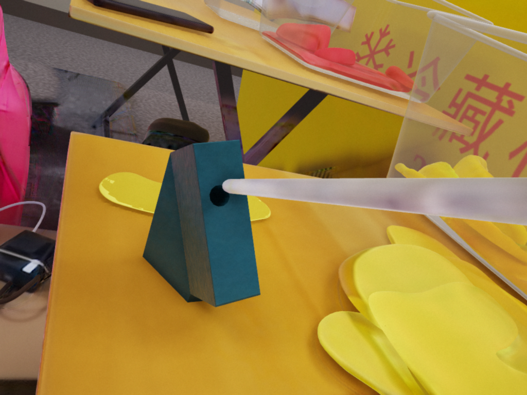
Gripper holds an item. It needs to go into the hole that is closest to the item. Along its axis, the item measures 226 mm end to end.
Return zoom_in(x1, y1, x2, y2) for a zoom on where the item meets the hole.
zoom_in(180, 110, 280, 210)
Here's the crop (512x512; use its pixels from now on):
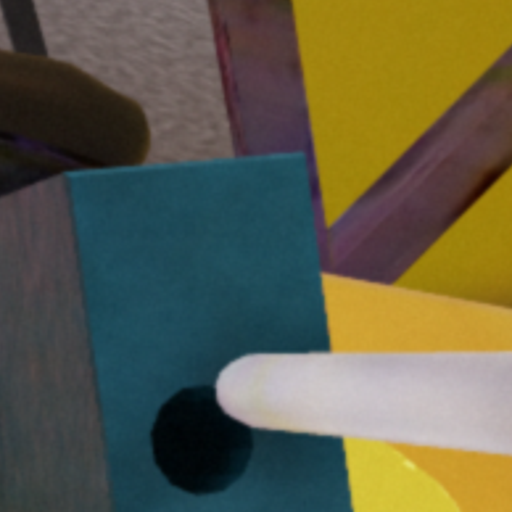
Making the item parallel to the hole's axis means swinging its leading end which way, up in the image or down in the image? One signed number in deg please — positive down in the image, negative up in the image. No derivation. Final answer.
+4
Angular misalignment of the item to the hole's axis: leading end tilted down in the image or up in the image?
Up
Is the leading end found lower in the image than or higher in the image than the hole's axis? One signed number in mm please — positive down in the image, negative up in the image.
-3.3
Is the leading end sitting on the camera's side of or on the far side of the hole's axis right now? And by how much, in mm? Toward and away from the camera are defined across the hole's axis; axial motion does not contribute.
Far side, 2.6 mm
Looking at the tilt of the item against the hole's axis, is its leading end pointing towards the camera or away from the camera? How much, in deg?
Towards, 2°
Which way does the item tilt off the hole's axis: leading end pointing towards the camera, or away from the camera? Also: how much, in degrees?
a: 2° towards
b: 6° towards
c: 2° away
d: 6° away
a
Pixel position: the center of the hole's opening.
[202, 440]
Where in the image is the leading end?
[236, 389]
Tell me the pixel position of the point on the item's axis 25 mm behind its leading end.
[419, 398]
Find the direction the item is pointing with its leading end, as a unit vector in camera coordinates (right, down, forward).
[-0.51, -0.04, 0.86]
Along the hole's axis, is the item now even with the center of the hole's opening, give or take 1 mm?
Yes
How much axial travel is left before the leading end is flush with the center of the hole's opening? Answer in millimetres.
0.5 mm
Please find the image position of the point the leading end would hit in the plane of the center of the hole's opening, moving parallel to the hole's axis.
[233, 389]
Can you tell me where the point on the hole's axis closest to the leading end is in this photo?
[205, 439]
